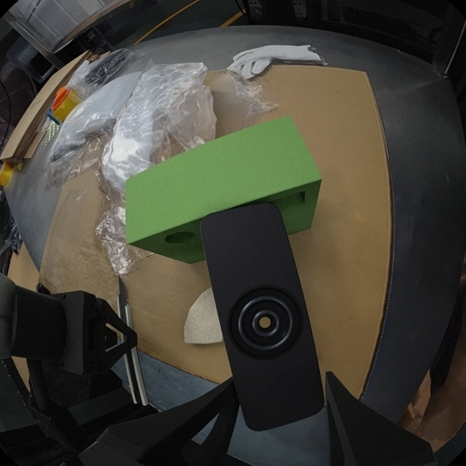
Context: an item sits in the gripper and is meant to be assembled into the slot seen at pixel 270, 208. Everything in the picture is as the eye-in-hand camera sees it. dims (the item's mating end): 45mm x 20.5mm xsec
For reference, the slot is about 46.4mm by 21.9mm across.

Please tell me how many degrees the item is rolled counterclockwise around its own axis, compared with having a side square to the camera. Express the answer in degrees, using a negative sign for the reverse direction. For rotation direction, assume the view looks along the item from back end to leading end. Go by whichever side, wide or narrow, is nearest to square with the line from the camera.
-7
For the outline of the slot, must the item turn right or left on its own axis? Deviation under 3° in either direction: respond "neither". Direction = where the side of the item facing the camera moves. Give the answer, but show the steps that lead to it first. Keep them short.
Across its leading end, its midline runs from (205, 219) to (268, 206)
Matched to the slot, that would run from (207, 222) to (268, 203)
So it's rolled about 16° right
=> Left
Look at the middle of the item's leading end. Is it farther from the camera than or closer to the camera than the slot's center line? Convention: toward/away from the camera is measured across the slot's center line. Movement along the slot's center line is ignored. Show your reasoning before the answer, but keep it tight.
Leading end at (237, 212), slot at (270, 208)
Gap along the axis ≈ 2.0 mm
Pushed straight in, it lands at (236, 209)
Its miss has a component of 8.3 px closer to the camera
Scale that way ≈ 0.66 px/mm
Offset = 8.3 / 0.66 = 12.6 mm
=> Closer
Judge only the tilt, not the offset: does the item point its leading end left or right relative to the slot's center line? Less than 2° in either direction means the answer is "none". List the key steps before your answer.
Leading end at (237, 212)
50 mm back along its center line: (258, 299)
If it were straight, that would be at (258, 298)
The difference has a component of 0.9 px left
At about 1.9 px/mm, that's 0.9 / 1.9 = 0.5 mm
Its back end leans asin(0.5 / 50) = 1° that way, so its leading end points right
=> none
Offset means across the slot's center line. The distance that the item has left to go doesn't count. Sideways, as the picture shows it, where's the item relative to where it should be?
Too far left
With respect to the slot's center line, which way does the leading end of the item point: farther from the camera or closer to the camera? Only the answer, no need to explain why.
Closer
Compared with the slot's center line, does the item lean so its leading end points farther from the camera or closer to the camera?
Closer
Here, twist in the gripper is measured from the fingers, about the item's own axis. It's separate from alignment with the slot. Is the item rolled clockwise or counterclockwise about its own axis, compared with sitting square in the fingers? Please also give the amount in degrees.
Clockwise, 19°
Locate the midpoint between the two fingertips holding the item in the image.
(282, 383)
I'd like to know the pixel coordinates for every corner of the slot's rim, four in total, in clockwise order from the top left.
(231, 213), (305, 190), (304, 204), (240, 224)
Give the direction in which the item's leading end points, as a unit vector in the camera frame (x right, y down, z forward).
[-0.22, -0.93, 0.29]
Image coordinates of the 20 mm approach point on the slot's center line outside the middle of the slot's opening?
(279, 238)
